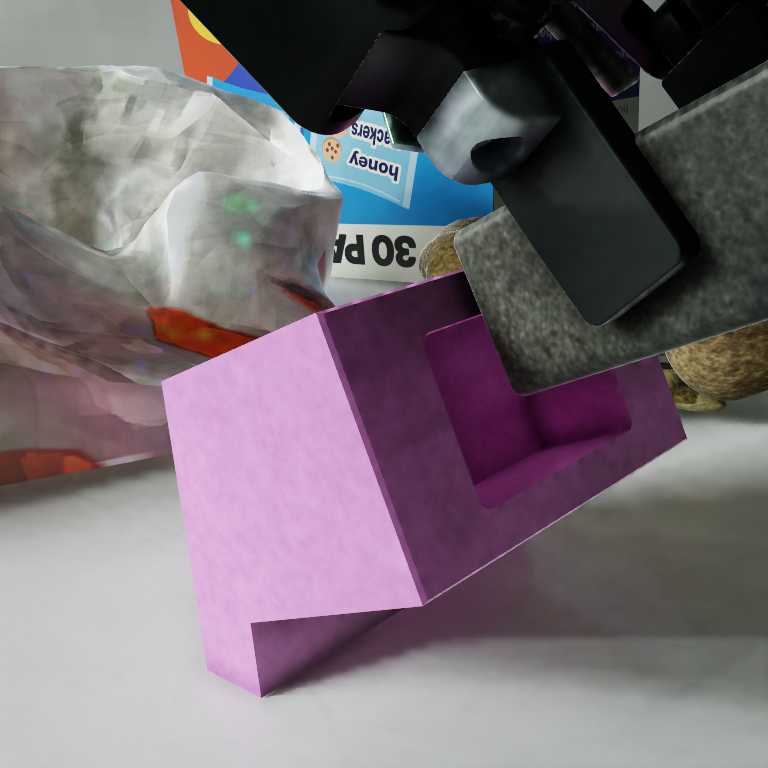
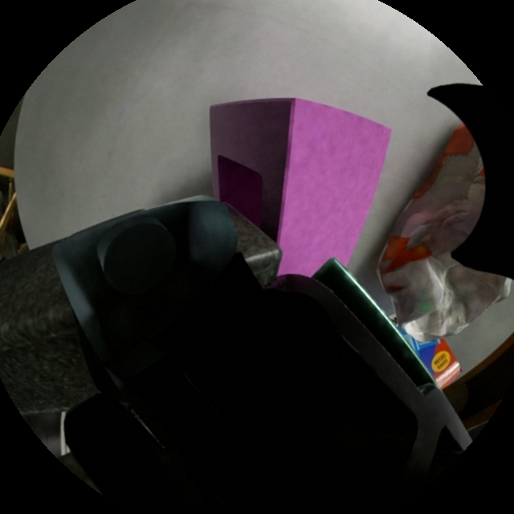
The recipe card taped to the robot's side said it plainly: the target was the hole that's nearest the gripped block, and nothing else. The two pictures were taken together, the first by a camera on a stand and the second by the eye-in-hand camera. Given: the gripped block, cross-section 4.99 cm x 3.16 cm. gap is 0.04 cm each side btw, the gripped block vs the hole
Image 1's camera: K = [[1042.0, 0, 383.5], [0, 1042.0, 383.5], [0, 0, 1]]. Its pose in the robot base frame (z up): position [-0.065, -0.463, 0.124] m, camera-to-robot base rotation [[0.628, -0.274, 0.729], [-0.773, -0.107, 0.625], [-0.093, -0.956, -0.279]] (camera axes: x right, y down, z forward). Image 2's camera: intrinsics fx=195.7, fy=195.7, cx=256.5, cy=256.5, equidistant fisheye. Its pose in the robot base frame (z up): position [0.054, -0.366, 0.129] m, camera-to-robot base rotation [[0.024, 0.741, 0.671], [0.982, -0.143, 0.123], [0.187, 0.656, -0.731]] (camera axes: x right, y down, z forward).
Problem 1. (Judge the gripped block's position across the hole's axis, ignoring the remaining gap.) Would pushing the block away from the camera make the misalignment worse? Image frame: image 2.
No

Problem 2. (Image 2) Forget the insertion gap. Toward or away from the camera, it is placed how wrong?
Too much toward the camera

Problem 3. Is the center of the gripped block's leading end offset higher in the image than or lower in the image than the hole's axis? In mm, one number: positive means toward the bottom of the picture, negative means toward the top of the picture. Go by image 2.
19.9

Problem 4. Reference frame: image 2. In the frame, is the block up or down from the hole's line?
It's down from the line in the frame.

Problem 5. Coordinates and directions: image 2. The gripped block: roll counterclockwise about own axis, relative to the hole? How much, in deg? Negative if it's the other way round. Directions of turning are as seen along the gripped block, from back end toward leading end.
1

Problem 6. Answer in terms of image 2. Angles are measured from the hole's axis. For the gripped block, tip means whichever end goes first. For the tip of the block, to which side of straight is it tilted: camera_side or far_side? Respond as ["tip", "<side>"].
["tip", "far_side"]

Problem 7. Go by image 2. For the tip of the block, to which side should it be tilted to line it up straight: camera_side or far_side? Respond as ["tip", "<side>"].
["tip", "camera_side"]

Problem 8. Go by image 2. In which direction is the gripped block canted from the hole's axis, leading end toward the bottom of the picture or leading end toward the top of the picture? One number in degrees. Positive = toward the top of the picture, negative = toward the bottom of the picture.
-4

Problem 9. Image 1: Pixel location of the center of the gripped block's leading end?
(568, 284)

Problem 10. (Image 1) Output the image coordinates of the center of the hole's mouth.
(536, 385)

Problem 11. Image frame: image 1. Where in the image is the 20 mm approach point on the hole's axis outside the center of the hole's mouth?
(624, 360)

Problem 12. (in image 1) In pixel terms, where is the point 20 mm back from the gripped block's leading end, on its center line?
(646, 251)

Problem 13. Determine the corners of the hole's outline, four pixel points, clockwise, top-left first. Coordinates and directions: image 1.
(419, 335), (581, 278), (634, 427), (483, 513)

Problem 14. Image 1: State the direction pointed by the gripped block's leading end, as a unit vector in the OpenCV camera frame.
[-0.55, 0.22, 0.81]

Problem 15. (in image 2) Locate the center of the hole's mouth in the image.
(236, 227)

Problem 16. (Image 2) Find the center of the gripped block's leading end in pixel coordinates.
(243, 281)

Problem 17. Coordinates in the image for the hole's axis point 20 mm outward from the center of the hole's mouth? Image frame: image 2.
(186, 242)

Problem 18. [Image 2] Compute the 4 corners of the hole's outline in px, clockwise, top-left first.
(217, 153), (263, 175), (256, 297), (224, 253)

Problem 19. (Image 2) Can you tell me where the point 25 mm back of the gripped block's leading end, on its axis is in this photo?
(176, 304)

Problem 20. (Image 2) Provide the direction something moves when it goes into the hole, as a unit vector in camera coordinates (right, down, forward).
[0.85, -0.32, 0.41]

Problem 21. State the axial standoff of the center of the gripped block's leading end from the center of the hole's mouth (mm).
5.5

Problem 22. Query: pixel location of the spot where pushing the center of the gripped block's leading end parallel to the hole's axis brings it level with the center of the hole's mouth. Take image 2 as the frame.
(257, 276)

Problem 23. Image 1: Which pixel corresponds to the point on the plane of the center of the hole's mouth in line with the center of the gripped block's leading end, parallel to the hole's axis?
(545, 292)

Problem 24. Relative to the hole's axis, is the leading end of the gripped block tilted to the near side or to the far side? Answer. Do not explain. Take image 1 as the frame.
far side
